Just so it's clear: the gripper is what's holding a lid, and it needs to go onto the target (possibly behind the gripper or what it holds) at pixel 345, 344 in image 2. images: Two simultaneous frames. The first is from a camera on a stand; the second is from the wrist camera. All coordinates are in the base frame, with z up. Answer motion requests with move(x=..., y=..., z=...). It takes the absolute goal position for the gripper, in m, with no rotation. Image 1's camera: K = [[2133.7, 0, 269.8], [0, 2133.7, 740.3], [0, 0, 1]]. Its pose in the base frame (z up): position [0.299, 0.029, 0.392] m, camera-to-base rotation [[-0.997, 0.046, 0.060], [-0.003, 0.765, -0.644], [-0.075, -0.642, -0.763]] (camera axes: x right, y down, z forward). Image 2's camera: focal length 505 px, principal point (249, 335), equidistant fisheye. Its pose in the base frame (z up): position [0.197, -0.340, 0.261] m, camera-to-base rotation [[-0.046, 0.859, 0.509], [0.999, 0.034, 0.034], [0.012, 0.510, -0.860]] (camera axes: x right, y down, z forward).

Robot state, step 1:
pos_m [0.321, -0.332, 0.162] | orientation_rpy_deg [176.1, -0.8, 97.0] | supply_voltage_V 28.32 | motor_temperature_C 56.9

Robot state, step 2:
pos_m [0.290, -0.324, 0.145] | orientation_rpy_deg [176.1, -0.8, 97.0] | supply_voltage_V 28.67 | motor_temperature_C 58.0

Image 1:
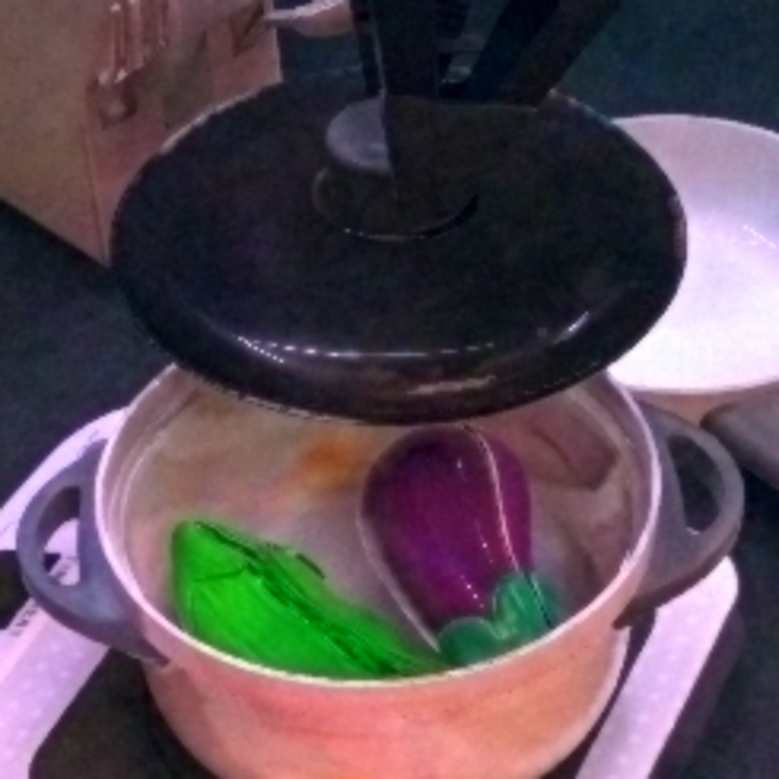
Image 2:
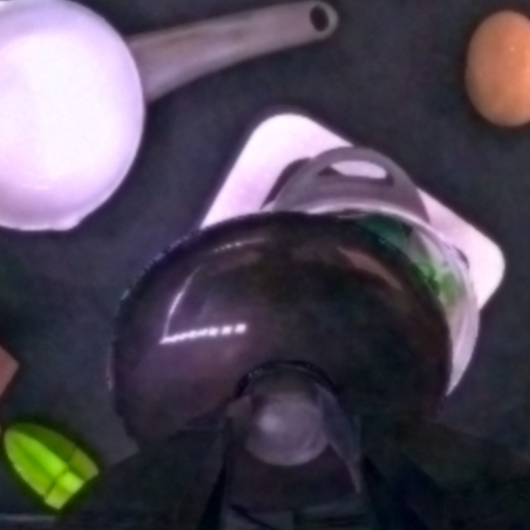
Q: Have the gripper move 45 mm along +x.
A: move(x=0.335, y=-0.324, z=0.145)
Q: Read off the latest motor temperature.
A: 58.0 C
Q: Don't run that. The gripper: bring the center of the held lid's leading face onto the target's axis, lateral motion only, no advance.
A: move(x=0.296, y=-0.295, z=0.145)
